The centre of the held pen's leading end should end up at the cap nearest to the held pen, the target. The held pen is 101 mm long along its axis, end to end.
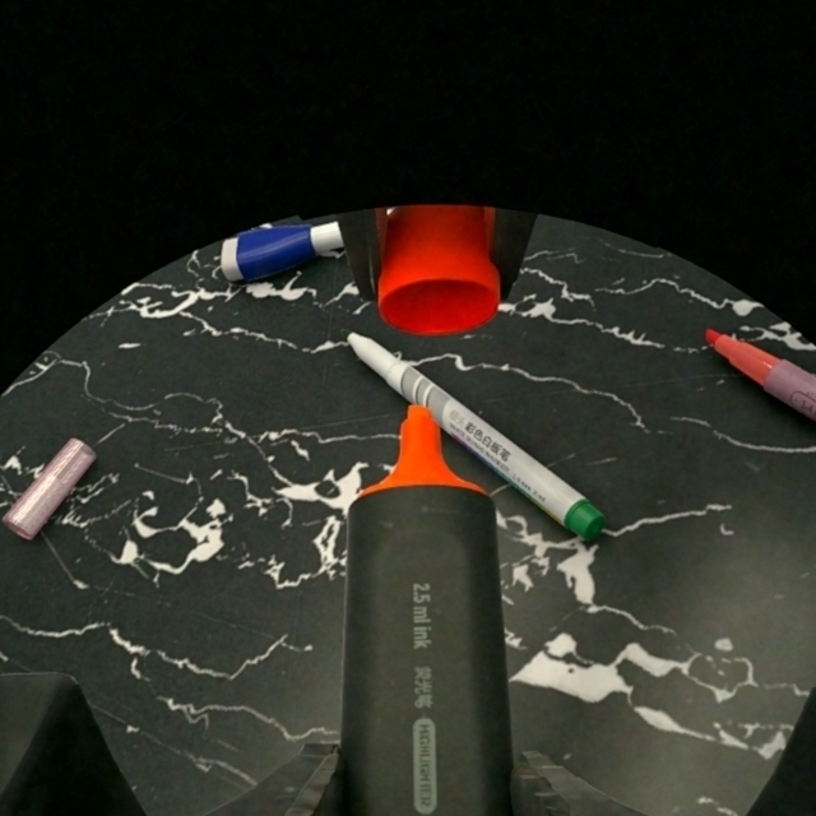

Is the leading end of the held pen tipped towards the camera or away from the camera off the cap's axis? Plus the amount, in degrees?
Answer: 1° away
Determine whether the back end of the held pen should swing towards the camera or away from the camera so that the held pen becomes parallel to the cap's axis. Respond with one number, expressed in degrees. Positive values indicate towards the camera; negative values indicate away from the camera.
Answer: -1
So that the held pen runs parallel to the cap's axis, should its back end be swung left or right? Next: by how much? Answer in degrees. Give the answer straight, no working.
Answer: 1° left
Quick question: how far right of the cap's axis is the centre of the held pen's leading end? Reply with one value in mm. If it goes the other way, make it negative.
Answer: -4.4
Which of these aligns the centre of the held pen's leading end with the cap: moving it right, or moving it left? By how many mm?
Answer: 4.4 mm right
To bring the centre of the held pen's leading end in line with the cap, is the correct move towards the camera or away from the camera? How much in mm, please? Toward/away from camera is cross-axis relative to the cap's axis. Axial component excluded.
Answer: 2.2 mm towards
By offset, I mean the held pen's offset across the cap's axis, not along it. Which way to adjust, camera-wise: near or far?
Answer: Near.
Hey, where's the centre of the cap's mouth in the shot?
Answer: (439, 307)
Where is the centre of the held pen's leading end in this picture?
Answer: (419, 405)
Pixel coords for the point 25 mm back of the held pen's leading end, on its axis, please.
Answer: (421, 502)
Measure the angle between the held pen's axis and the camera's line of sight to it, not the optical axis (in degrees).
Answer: 47
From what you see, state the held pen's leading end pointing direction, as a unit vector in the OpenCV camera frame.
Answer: [0.00, -0.73, 0.68]
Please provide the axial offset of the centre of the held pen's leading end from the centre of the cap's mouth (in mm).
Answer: 27.4
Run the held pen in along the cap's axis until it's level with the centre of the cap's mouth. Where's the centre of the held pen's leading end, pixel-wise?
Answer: (419, 314)
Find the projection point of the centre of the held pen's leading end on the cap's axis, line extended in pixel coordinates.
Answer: (440, 397)
